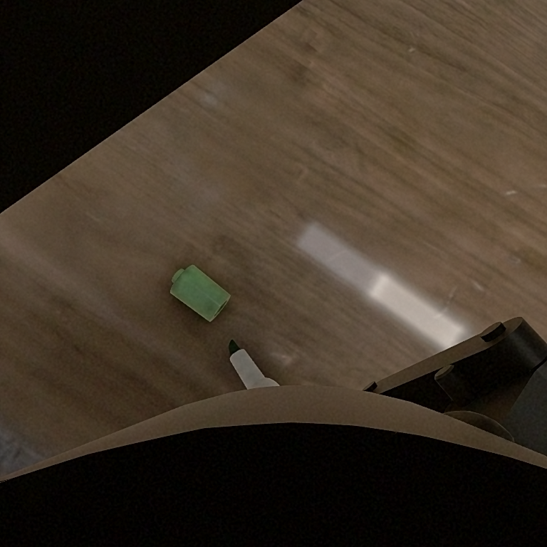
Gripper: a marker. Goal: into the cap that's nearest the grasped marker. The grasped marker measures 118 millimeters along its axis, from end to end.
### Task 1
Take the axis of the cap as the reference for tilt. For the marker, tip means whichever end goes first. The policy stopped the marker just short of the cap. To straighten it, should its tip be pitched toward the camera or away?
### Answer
Its tip should be pitched toward the camera.
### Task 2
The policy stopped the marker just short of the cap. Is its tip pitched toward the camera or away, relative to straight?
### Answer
Its tip is pitched away from the camera.
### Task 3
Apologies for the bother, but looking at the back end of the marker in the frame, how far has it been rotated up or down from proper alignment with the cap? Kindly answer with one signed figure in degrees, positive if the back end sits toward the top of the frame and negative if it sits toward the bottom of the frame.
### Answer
-17°
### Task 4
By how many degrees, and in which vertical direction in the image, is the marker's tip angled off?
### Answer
17° up
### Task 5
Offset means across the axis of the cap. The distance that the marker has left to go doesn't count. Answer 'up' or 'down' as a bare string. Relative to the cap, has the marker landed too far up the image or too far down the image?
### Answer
down
